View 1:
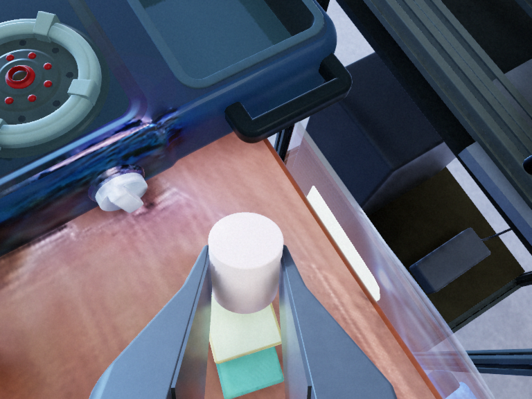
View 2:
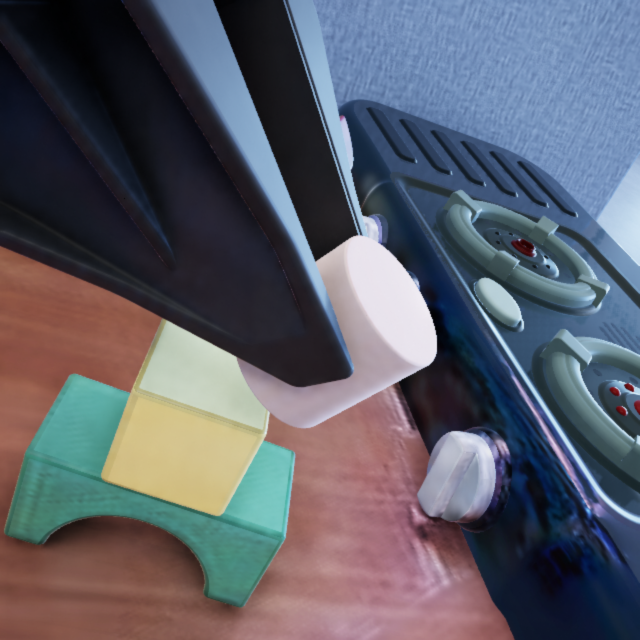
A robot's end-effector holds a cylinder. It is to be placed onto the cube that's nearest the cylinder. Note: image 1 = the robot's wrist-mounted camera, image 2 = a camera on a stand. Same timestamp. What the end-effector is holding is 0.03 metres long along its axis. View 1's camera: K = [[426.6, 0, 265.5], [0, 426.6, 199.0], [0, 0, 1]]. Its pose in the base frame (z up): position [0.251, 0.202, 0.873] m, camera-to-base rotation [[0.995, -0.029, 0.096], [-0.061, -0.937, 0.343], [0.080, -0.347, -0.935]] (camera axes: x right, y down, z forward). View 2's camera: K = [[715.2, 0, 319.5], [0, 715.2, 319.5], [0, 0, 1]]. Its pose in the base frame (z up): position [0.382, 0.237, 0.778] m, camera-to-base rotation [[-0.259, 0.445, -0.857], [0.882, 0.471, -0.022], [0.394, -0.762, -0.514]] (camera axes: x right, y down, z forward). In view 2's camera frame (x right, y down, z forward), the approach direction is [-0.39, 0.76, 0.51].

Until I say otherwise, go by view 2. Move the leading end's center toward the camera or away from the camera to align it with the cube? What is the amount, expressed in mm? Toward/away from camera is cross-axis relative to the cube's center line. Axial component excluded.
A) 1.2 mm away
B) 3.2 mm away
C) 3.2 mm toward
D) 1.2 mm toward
B

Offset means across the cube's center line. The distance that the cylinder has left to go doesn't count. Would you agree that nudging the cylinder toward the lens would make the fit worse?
Yes

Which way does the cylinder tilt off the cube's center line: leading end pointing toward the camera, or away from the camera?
Away

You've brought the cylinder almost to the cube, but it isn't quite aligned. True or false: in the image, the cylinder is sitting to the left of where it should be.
False

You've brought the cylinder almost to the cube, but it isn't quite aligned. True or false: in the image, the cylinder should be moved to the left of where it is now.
True
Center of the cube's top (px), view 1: (240, 320)
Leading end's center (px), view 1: (244, 285)
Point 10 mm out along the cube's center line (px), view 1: (241, 318)
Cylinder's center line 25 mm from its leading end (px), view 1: (245, 246)
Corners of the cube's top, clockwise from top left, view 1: (197, 298), (264, 278), (284, 342), (215, 366)
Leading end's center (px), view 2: (282, 366)
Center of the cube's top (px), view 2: (212, 367)
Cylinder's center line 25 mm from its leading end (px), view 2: (374, 310)
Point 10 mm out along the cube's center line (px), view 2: (227, 333)
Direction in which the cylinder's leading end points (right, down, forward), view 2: [-0.74, 0.47, 0.48]
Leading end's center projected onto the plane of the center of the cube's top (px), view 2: (264, 401)
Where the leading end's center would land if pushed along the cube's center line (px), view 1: (243, 288)

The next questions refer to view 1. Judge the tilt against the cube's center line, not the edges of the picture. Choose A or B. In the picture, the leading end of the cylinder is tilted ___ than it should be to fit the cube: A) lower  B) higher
A

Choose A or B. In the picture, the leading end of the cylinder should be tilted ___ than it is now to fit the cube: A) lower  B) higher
B

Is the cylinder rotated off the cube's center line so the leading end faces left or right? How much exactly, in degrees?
Right, 1°
